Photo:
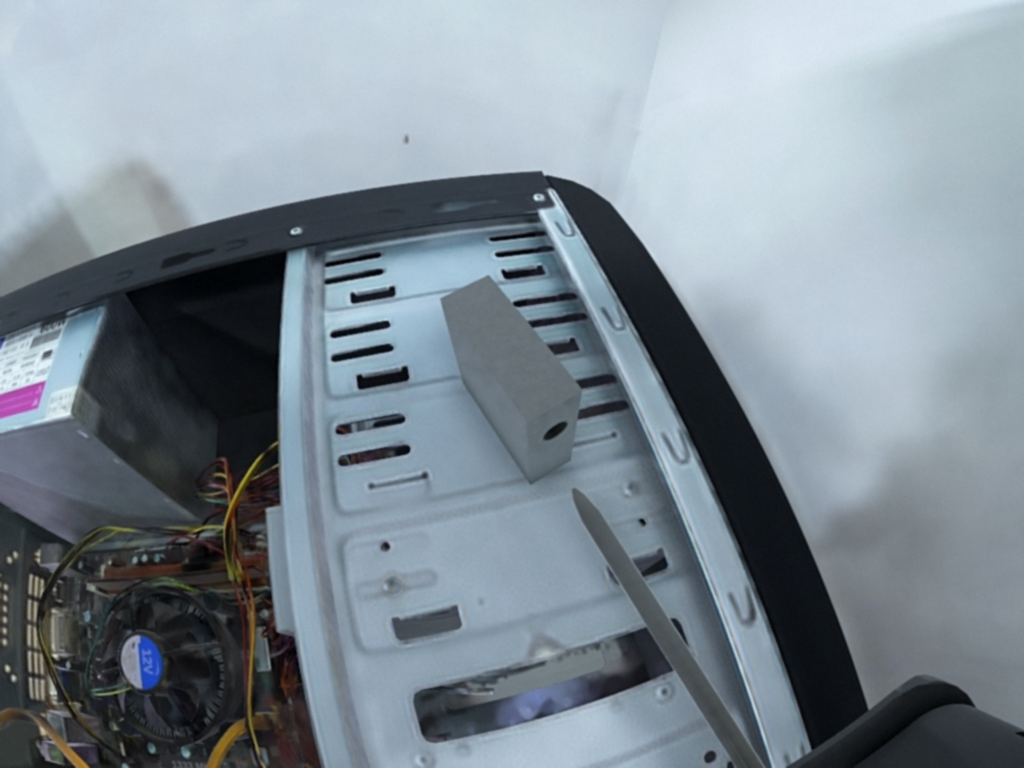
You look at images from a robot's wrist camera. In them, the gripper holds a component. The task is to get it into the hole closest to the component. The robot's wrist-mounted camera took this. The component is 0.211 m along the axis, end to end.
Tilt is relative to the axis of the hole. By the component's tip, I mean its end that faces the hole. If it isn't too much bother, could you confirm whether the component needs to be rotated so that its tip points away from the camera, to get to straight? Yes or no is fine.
No
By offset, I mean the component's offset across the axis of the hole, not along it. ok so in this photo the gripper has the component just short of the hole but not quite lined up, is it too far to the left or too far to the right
too far to the left
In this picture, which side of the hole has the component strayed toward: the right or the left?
It has strayed toward the left.
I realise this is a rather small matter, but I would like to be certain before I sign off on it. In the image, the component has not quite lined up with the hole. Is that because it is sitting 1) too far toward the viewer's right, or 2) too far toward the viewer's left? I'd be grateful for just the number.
2
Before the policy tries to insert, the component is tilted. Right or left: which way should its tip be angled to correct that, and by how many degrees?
Left, 2.6 degrees
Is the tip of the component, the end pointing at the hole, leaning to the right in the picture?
Yes
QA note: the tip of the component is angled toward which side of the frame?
Right
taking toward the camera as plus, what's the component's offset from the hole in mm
-4 mm
